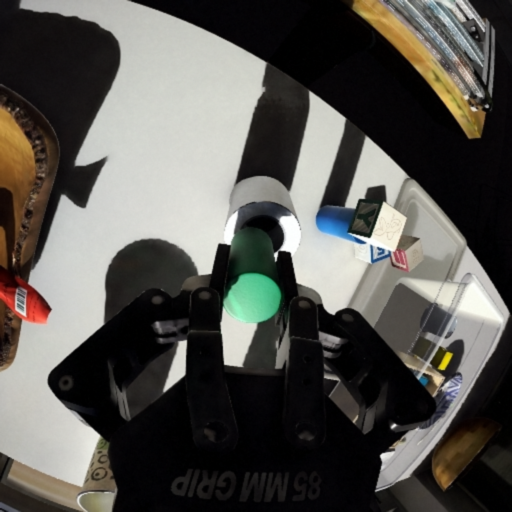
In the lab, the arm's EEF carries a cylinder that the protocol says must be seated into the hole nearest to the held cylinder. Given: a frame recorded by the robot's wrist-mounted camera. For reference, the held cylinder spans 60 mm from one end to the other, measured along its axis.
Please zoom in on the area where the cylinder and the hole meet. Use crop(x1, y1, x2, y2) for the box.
crop(140, 150, 330, 340)
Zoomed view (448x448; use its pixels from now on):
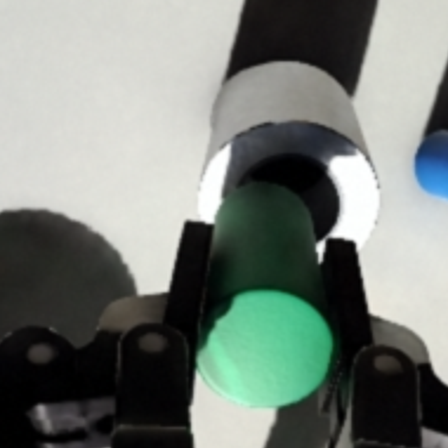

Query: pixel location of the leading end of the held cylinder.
(262,230)

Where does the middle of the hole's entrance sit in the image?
(289,206)

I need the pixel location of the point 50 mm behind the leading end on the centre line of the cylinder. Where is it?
(262,321)

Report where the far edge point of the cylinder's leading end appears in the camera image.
(263,276)

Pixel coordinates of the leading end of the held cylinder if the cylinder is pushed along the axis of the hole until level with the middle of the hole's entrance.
(262,220)

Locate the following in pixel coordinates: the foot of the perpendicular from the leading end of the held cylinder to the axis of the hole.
(289,216)

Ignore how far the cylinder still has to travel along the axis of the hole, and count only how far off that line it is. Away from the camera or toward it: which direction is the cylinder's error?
Away from the camera.

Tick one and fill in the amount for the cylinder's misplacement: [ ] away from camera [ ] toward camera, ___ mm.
Away from camera, 4.5 mm

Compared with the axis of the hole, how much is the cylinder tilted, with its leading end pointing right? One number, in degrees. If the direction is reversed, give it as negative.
-1

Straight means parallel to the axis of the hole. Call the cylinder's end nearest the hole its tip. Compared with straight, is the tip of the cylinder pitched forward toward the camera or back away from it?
The tip is pitched back away from the camera.

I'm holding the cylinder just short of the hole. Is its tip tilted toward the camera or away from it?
Away from the camera.

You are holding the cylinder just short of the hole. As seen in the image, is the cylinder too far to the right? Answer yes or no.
No
